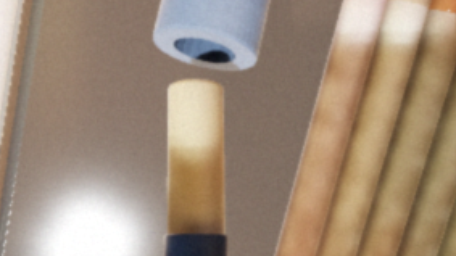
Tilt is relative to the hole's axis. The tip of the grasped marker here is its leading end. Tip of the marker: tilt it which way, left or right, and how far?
12.7° to the right

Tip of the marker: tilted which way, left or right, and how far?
12.7° to the left

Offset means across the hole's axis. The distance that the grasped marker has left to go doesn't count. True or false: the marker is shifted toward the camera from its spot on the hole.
True

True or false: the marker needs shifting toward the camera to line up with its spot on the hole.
False

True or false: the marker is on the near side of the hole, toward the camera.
True
